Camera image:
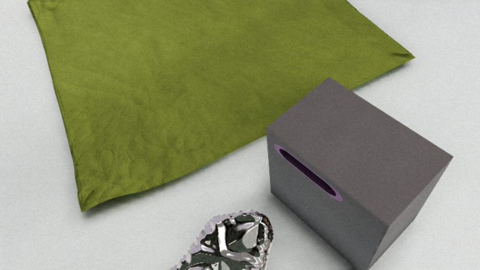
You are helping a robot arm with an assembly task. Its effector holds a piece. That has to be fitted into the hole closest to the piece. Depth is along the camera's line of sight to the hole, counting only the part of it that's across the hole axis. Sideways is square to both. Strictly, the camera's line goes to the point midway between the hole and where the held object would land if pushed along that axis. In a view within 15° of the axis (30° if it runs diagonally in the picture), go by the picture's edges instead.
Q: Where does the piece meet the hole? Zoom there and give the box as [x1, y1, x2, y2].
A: [180, 50, 400, 270]
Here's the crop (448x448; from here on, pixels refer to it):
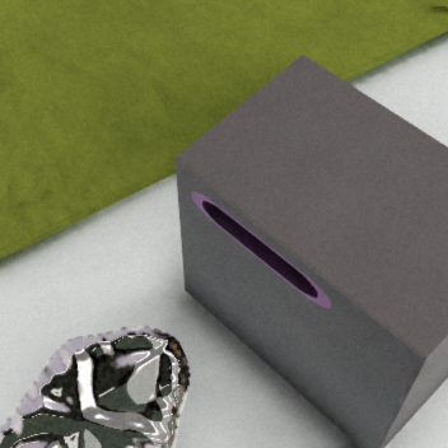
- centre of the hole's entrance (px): (257,247)
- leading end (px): (175,339)
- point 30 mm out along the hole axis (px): (131,360)
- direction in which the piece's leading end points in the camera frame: [0.73, -0.61, 0.31]
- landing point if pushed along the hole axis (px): (265,256)

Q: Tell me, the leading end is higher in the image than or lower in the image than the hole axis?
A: lower

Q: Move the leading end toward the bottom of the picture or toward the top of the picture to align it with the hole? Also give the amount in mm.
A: up, 2 mm

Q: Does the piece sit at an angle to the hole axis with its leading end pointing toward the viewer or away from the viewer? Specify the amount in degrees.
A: toward, 1 deg

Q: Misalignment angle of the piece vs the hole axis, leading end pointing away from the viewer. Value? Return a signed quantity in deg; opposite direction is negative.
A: -1
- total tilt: 2 deg
